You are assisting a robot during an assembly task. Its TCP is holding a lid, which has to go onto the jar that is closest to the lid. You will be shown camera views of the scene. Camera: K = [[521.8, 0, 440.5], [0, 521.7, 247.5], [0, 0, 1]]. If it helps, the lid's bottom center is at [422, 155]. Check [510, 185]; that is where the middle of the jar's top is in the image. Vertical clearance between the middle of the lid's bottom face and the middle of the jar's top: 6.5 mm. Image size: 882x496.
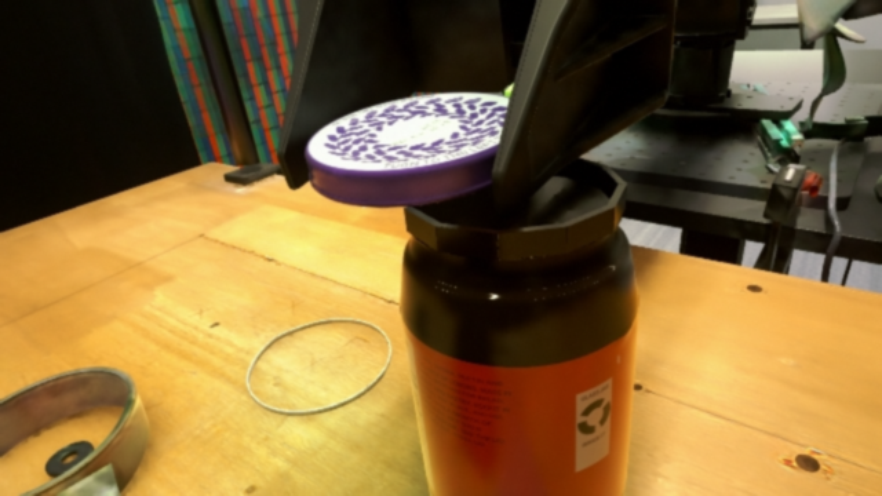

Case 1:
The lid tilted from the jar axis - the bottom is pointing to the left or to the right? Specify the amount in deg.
right, 2°

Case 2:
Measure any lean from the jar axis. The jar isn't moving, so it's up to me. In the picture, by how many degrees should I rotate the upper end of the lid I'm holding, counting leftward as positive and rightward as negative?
-2°

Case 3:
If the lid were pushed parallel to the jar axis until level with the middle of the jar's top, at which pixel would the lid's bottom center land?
[425, 176]

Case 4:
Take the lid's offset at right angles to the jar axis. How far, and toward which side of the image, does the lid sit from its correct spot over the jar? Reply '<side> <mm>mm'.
left 24mm

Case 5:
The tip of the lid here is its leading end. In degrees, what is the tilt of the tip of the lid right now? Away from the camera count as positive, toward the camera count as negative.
+4°

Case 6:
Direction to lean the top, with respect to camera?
Away from the camera.

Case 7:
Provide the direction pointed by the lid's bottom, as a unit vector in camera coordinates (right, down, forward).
[0.14, 0.85, 0.51]

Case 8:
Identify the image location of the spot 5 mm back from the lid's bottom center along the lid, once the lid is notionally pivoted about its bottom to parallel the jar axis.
[420, 139]

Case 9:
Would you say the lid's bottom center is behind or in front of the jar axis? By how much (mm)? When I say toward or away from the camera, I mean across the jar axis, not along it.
behind, 13 mm

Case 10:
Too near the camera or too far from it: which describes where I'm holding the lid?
Too far from it.

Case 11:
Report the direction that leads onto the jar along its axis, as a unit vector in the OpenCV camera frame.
[0.10, 0.89, 0.45]
